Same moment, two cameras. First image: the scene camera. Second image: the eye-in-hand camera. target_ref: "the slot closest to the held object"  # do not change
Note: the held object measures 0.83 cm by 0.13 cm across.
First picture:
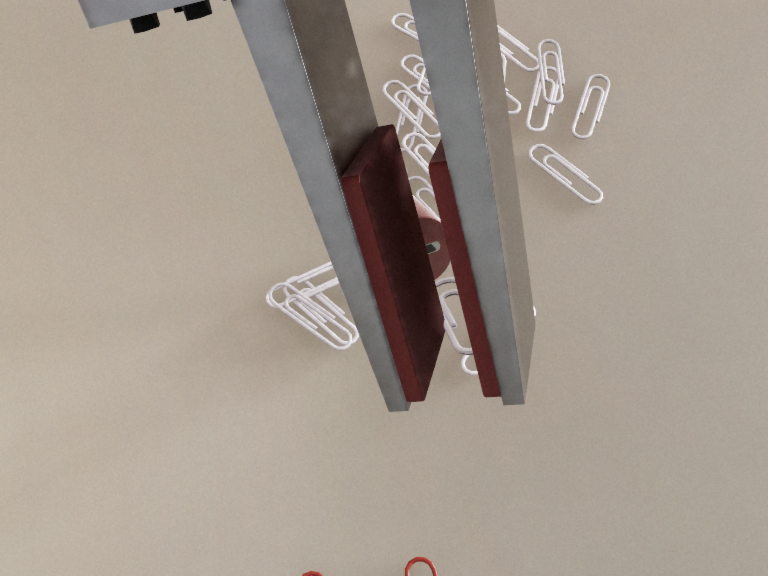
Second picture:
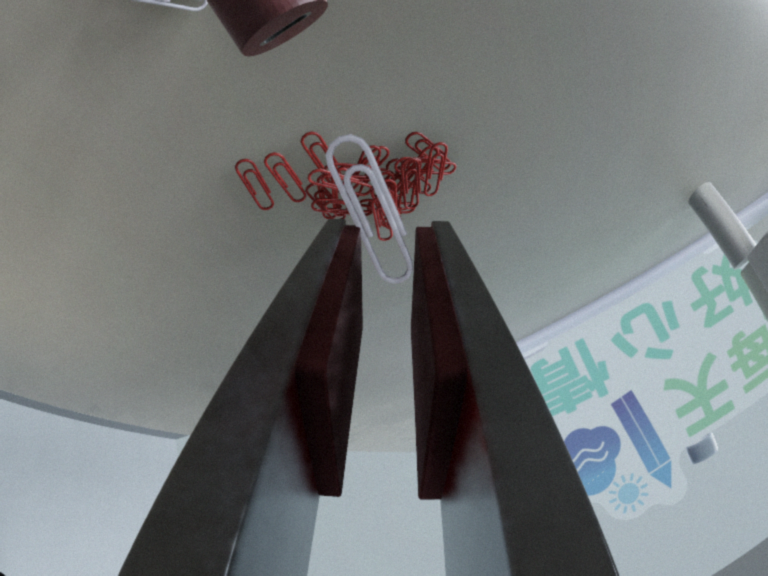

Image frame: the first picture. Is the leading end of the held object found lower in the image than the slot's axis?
No
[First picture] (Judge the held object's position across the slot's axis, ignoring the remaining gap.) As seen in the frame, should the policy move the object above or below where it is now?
Below
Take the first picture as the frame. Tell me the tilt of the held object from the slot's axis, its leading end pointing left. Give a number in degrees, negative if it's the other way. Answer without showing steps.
-7
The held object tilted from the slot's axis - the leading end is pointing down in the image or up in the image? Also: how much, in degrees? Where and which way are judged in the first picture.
1° up
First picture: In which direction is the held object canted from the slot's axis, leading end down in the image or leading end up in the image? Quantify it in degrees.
1° up
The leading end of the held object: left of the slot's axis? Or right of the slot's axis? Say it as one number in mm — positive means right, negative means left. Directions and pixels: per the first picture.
-2.6
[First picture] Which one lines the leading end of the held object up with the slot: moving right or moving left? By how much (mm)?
2.6 mm right
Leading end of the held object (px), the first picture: (442, 280)
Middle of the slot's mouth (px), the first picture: (418, 252)
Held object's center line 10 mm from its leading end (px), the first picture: (453, 301)
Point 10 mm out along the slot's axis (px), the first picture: (433, 268)
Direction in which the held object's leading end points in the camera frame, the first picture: [-0.16, -0.43, 0.89]
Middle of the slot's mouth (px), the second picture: (285, 28)
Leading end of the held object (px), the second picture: (339, 136)
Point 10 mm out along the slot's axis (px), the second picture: (313, 71)
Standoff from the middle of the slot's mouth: 22.5 mm
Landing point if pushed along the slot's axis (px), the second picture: (271, 31)
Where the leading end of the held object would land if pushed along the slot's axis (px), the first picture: (408, 242)
